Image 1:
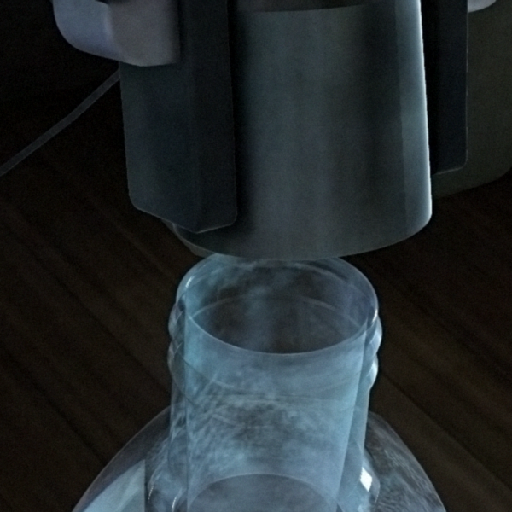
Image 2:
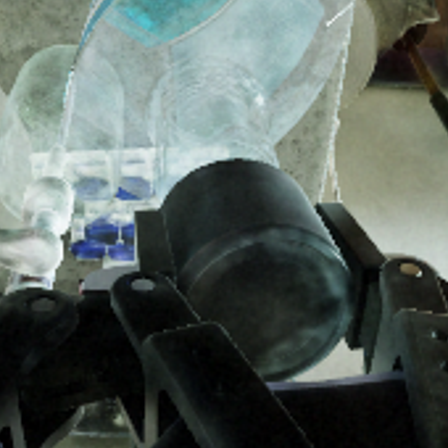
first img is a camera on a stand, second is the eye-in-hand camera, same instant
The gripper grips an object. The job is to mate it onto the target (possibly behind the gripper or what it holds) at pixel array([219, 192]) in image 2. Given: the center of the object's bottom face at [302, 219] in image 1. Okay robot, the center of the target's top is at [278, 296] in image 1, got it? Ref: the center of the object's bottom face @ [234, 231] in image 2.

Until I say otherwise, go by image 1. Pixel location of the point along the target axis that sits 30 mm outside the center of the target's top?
[290, 145]

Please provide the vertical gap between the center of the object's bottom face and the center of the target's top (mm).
15.5 mm

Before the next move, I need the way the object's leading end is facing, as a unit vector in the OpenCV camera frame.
[0.04, 0.94, 0.34]

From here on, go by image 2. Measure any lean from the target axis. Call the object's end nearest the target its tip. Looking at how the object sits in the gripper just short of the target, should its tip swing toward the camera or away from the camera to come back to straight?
Its tip should swing 15.2° toward the camera.

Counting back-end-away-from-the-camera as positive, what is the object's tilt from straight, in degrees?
-15.2 degrees

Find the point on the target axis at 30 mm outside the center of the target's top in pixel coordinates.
[228, 266]

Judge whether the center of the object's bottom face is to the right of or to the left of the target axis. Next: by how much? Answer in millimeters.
Right, 2.6 mm

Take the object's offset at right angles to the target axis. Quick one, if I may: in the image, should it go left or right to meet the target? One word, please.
left

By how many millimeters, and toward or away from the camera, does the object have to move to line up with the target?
1.7 mm toward the camera.

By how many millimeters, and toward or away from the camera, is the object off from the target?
1.7 mm away from the camera.

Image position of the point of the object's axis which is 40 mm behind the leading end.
[264, 309]

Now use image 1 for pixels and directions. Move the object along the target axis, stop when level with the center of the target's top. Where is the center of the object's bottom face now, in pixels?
[295, 295]

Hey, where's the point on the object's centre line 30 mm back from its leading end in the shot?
[294, 41]

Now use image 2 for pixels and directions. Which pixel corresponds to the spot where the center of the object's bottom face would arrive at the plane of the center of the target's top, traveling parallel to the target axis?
[229, 196]

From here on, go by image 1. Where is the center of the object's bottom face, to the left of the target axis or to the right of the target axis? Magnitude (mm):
Right, 3.0 mm

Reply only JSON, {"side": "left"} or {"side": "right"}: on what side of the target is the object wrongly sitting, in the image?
{"side": "right"}

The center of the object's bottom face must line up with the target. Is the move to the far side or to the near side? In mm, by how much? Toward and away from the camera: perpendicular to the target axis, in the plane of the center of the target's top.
Near side, 0.8 mm

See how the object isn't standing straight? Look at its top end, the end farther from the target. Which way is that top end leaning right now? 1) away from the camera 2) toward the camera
1

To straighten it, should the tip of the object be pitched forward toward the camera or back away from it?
The tip should be pitched back away from the camera.
